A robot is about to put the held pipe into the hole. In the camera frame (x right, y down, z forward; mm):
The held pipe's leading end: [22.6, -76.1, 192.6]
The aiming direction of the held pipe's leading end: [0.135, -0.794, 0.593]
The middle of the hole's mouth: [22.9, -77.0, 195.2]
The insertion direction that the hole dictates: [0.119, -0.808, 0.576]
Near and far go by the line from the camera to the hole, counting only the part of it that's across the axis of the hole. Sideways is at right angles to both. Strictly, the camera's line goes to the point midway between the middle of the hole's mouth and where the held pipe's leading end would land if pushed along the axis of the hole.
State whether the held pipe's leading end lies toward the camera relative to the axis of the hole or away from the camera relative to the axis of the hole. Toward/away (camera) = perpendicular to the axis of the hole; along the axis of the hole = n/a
toward
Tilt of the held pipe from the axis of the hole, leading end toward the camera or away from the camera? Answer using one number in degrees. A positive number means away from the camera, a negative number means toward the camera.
+1
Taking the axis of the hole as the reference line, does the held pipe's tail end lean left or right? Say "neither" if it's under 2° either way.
neither
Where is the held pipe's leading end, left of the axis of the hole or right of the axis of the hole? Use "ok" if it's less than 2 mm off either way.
ok
